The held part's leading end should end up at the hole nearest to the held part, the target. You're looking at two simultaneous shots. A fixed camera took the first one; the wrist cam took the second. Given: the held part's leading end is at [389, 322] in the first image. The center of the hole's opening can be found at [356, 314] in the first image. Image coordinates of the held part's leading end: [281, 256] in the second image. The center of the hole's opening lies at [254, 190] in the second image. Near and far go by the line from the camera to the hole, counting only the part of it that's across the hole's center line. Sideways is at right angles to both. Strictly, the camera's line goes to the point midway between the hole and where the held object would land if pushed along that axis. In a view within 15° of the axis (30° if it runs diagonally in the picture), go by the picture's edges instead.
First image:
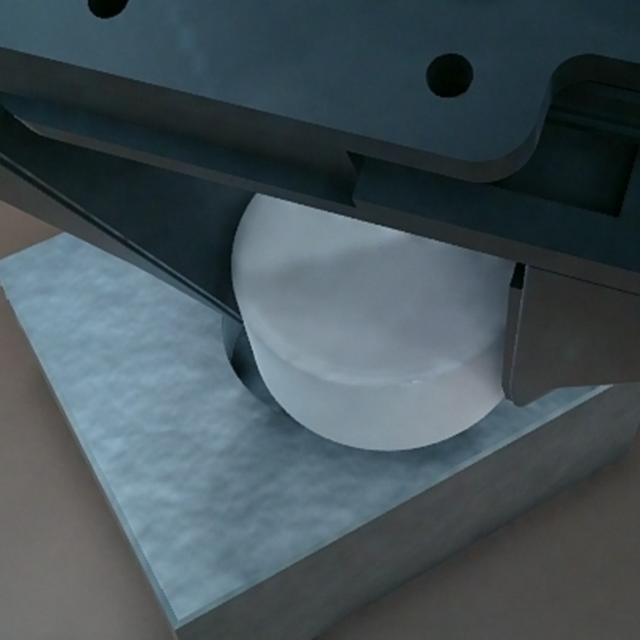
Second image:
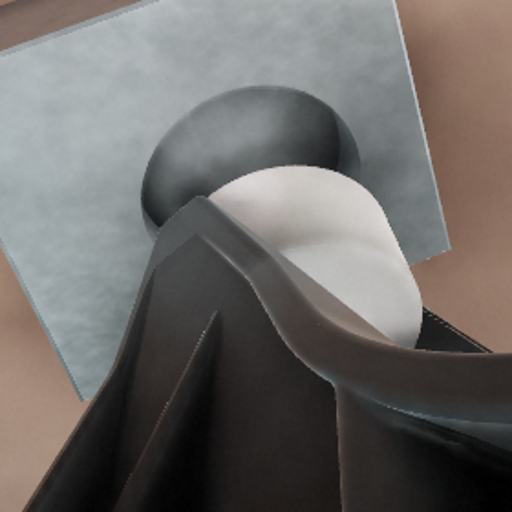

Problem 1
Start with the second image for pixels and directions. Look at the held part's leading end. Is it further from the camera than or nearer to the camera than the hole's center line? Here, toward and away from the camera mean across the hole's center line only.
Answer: Further

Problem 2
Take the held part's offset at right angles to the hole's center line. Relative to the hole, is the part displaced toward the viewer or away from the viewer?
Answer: Away from the viewer

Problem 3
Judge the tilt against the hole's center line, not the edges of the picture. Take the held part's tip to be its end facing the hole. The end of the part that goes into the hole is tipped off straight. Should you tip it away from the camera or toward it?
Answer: away

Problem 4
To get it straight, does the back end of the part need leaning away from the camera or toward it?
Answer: Toward the camera

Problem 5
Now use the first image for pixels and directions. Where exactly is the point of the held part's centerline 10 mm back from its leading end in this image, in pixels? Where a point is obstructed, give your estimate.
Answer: [385, 286]

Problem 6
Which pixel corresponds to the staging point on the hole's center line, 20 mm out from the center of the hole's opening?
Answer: [351, 227]

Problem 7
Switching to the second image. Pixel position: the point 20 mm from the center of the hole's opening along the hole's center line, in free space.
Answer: [284, 250]

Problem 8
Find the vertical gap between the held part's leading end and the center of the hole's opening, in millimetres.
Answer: 9 mm

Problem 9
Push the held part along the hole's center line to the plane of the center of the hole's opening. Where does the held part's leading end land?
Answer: [269, 231]

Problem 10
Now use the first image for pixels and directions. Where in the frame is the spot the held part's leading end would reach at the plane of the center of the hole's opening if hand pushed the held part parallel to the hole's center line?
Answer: [390, 357]
